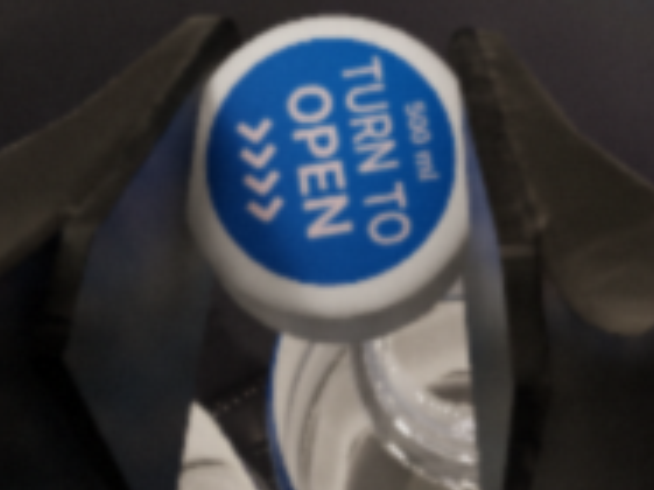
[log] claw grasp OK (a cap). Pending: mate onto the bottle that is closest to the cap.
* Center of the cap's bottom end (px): (339, 194)
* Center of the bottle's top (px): (477, 305)
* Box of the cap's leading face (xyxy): [197, 59, 481, 343]
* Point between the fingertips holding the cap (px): (341, 10)
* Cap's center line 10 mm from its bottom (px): (334, 172)
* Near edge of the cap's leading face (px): (356, 343)
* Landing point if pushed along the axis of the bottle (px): (348, 227)
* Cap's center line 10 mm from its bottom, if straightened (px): (330, 161)
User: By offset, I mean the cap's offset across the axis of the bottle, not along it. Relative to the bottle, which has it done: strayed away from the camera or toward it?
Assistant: away
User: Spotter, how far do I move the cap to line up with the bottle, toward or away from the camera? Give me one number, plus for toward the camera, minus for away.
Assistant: +10.9 mm
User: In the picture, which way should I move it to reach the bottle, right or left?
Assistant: right
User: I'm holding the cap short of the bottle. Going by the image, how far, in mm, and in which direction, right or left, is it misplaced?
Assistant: 13.4 mm, left
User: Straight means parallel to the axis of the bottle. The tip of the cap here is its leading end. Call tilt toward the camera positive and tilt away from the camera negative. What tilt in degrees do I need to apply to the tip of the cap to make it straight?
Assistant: +7°
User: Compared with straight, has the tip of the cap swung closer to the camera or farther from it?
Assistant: farther
